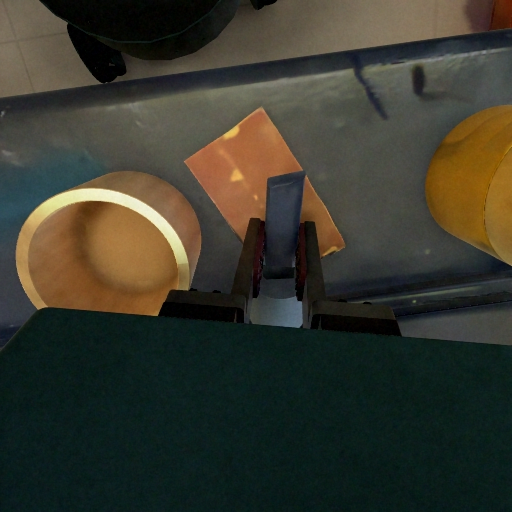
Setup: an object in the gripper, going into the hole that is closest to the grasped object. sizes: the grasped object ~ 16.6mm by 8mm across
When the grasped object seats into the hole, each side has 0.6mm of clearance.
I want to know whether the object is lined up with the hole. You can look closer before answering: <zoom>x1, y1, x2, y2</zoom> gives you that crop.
<zoom>230, 170, 380, 320</zoom>
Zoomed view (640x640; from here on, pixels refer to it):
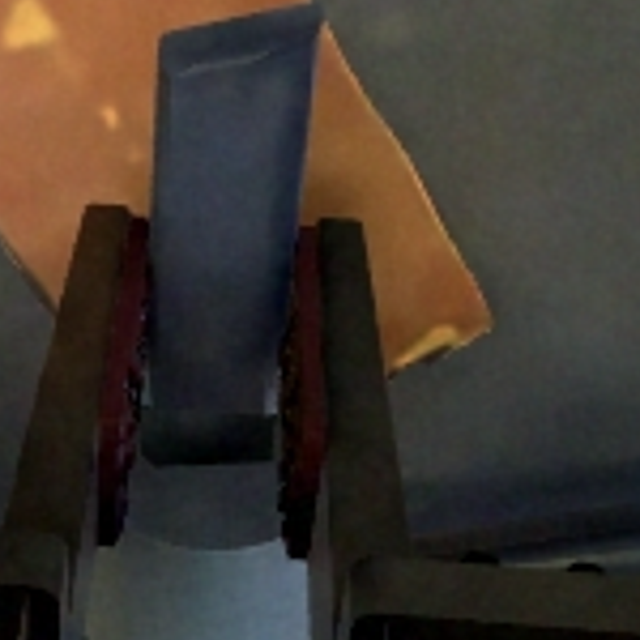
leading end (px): [208, 400]
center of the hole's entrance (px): [210, 435]
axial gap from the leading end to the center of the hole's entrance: 3.1 mm
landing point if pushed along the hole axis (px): [207, 415]

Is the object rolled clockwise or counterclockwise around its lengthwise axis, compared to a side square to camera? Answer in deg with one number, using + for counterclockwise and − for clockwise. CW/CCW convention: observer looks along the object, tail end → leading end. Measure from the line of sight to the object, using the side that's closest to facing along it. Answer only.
1

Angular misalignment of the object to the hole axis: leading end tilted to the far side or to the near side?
near side

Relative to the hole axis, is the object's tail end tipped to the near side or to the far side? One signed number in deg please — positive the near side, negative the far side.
-10

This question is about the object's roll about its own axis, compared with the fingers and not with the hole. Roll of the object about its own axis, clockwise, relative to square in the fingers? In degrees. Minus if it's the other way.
0

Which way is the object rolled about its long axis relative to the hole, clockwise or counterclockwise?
clockwise

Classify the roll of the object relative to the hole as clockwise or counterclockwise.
clockwise

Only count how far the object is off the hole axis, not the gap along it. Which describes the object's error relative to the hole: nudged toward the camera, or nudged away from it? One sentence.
It's nudged away from the camera.

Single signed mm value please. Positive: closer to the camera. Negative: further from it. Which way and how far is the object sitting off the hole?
-3.1
